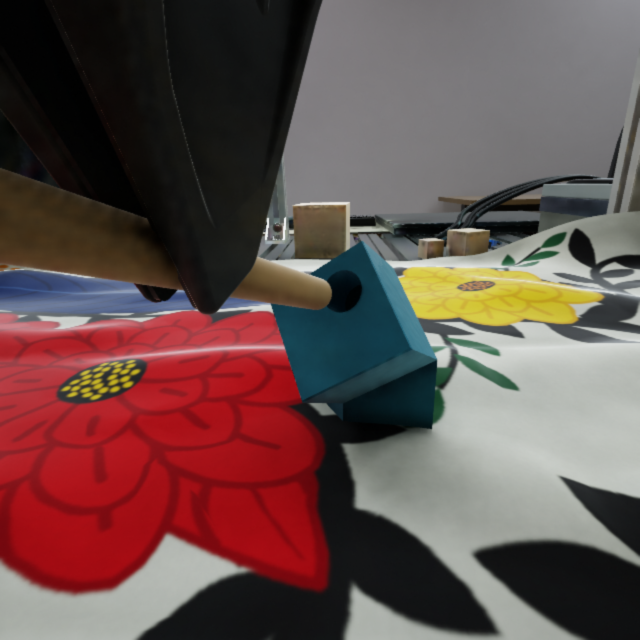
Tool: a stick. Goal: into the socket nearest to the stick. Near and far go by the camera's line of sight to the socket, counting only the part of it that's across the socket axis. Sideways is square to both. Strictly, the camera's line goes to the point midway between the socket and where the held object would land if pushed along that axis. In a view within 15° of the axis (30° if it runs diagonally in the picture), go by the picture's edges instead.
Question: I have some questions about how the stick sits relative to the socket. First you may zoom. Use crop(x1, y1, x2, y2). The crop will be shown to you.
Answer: crop(270, 200, 450, 380)
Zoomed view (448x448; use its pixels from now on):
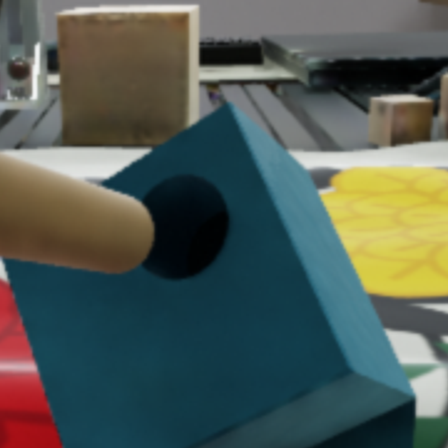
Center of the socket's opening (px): [178, 227]
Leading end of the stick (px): [119, 234]
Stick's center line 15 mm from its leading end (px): [51, 218]
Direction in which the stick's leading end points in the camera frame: [0.38, 0.03, 0.92]
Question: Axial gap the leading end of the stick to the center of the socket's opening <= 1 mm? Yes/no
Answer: No
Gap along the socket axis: 15 mm
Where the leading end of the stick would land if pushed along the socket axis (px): [187, 267]
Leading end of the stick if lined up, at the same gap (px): [111, 189]
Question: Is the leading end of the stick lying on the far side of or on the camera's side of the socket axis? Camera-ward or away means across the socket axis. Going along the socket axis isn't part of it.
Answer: Camera's side
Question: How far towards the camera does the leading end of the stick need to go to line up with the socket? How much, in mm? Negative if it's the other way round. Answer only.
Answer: -3
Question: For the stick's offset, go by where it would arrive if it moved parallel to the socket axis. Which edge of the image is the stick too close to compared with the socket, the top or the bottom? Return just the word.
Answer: bottom
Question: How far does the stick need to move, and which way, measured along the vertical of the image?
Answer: 4 mm toward the top
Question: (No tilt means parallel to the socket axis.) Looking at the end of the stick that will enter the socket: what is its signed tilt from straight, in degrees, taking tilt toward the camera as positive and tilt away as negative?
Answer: -10.8°
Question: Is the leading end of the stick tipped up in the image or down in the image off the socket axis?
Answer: Up
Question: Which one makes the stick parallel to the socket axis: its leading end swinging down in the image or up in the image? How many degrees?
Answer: 4.4 degrees down
